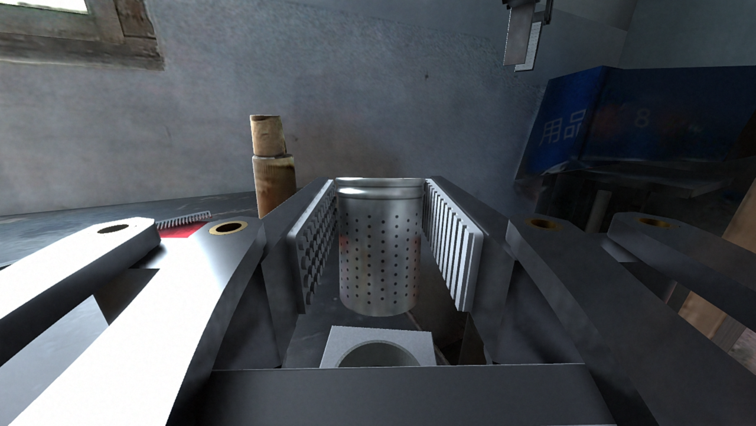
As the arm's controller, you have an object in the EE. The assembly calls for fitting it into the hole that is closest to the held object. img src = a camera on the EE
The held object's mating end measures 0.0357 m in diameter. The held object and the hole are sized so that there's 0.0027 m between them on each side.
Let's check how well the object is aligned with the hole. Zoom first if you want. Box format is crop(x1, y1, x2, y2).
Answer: crop(140, 76, 490, 426)
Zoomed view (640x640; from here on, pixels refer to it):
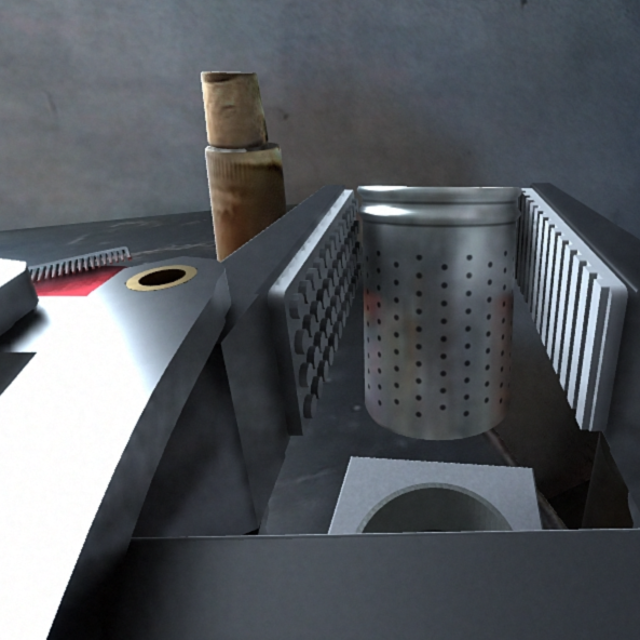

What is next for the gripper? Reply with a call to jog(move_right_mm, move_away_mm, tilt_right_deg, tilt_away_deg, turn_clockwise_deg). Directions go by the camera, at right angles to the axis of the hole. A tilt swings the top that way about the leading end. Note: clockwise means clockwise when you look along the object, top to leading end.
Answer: jog(0.2, -13.2, 1, -14, 0)
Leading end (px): (437, 404)
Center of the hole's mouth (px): (434, 557)
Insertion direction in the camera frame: [-0.01, 0.93, 0.37]
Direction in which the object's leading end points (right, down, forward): [-0.01, 0.99, 0.14]
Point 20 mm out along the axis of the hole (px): (436, 500)

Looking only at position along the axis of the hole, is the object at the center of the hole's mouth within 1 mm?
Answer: No
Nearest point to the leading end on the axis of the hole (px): (437, 445)
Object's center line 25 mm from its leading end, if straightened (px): (439, 317)
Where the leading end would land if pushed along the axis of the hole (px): (435, 510)
